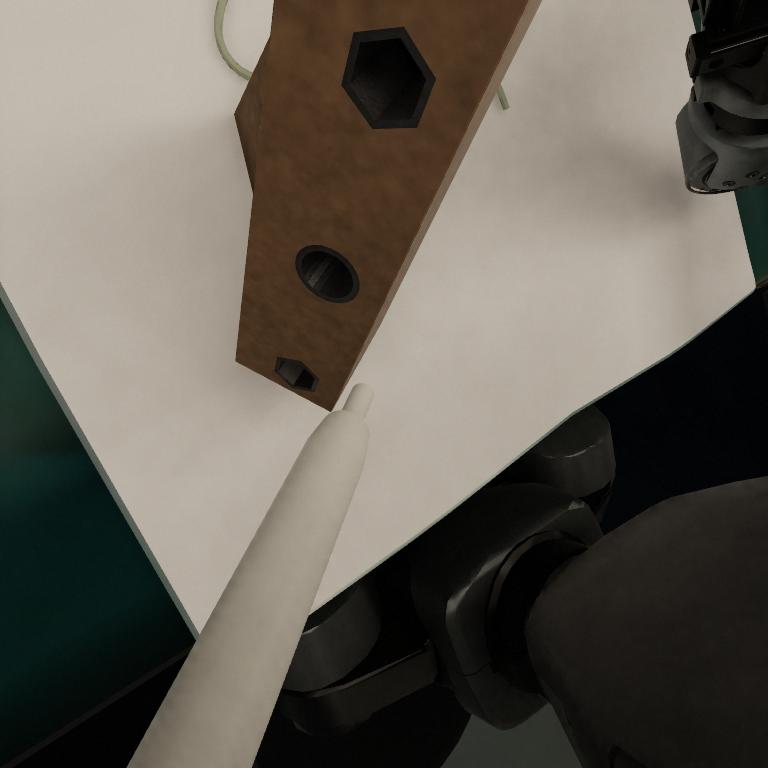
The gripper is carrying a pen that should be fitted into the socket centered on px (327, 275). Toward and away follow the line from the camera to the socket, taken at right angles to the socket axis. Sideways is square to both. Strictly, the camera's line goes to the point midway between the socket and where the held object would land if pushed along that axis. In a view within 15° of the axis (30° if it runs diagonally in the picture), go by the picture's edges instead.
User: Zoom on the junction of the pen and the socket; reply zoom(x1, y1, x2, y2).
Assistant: zoom(280, 180, 660, 560)
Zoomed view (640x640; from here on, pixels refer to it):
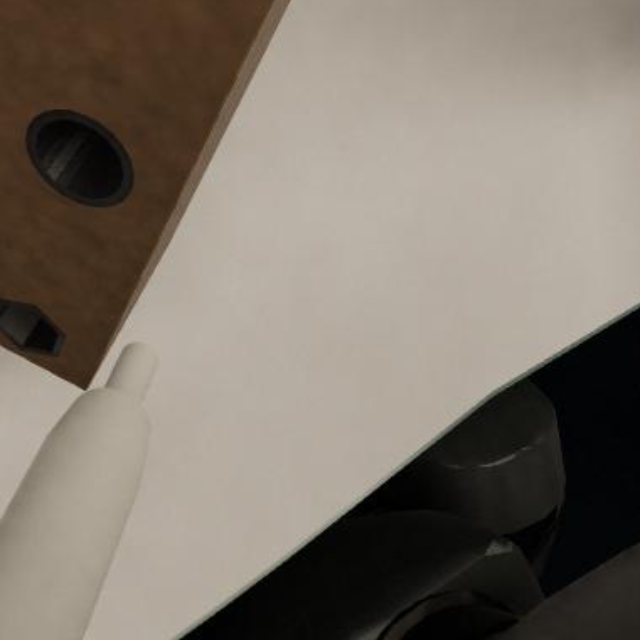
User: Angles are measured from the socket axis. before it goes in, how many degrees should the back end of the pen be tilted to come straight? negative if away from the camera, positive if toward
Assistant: -21°
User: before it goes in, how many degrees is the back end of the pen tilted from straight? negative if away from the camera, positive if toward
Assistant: +21°
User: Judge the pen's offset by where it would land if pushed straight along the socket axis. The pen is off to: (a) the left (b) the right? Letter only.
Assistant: b
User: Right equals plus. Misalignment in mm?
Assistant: 21.7 mm
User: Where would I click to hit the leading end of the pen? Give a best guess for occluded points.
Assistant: [139, 358]
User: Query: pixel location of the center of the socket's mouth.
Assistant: [79, 160]
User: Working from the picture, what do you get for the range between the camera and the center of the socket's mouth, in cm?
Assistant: 13.0 cm
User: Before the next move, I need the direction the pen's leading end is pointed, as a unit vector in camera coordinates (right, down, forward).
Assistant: [0.22, -0.53, 0.82]
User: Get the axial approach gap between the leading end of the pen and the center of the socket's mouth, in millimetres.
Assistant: 25.0 mm
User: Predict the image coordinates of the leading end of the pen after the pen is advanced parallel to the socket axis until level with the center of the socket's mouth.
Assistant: [205, 235]
